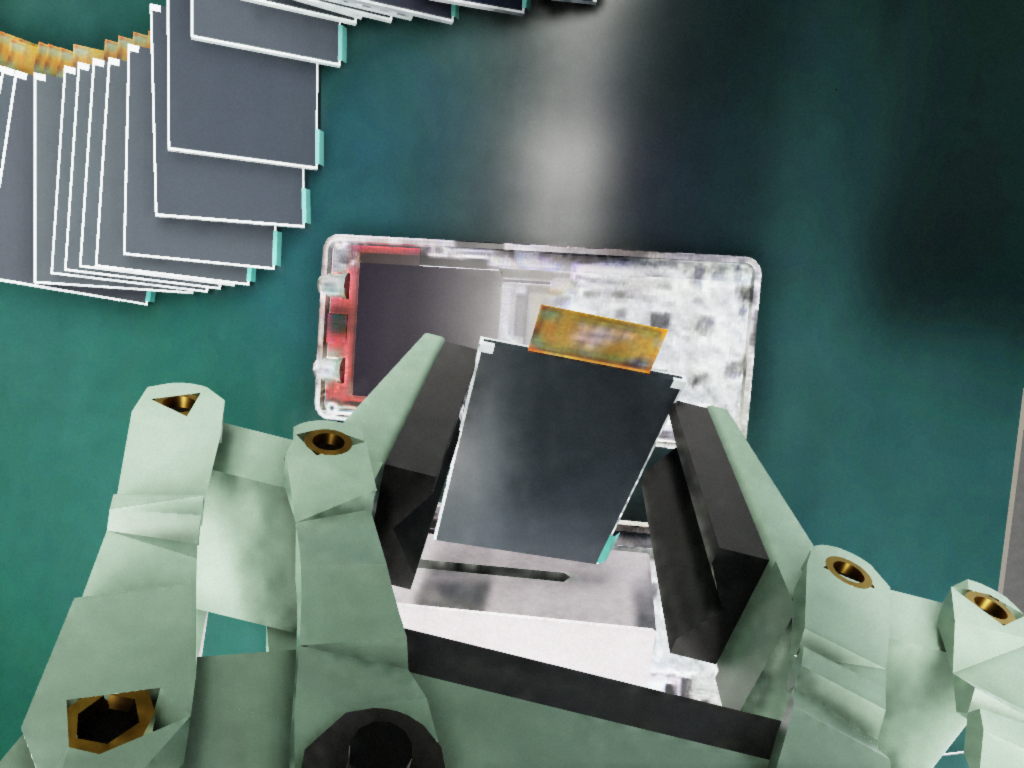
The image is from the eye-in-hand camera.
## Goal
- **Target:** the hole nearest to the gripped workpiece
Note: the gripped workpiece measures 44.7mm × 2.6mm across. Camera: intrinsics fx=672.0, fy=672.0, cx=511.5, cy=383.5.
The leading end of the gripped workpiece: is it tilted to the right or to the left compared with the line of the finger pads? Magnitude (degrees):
0°

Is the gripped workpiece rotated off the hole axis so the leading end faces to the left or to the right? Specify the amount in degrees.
left, 11°

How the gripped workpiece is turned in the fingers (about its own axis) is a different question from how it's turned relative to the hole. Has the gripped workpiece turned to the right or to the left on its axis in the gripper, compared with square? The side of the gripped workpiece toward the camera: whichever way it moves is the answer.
right

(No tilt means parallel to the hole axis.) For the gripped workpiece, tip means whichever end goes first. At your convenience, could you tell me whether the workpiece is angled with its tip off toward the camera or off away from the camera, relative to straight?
Away

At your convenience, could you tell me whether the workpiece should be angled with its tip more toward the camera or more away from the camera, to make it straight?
Toward

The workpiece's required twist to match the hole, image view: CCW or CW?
CW

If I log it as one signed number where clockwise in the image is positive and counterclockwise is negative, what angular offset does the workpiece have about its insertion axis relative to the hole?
-7°

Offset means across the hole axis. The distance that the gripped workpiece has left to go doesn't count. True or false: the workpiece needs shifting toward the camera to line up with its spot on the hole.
False

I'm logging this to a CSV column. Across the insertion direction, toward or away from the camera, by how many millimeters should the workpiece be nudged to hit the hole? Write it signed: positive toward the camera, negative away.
-4

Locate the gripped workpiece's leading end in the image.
[520, 551]

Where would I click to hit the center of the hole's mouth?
[485, 569]

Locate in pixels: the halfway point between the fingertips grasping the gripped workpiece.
[563, 415]

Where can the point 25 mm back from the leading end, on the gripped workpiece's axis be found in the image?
[544, 483]

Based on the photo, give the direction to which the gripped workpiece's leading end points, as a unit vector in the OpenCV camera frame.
[-0.21, 0.78, 0.60]

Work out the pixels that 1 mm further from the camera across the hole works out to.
2.7

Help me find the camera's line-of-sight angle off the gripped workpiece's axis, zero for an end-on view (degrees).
40°

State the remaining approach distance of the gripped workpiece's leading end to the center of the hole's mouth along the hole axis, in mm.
11 mm

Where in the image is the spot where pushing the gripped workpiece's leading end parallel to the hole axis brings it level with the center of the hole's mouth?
[520, 582]

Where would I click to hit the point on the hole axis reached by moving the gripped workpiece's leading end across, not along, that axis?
[484, 539]
